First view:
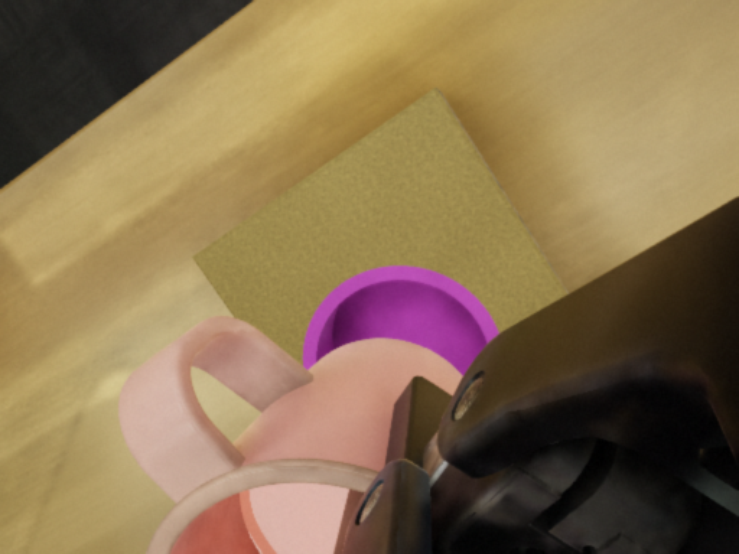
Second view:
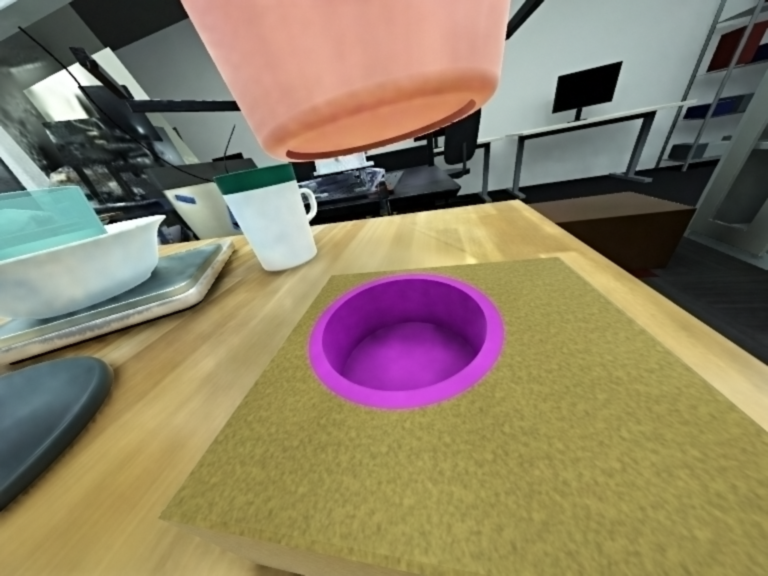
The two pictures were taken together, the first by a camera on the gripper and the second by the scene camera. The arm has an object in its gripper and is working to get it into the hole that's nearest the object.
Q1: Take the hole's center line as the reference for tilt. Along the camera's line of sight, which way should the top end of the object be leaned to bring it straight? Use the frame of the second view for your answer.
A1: Toward the camera

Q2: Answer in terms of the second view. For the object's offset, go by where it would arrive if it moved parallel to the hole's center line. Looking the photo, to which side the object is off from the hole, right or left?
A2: Right

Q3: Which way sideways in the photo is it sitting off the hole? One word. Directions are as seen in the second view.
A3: right

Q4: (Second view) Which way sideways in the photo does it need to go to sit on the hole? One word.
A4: left

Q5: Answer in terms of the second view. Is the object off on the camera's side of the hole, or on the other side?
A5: the camera's side

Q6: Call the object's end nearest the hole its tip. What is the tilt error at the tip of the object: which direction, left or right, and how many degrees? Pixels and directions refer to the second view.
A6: Right, 3°
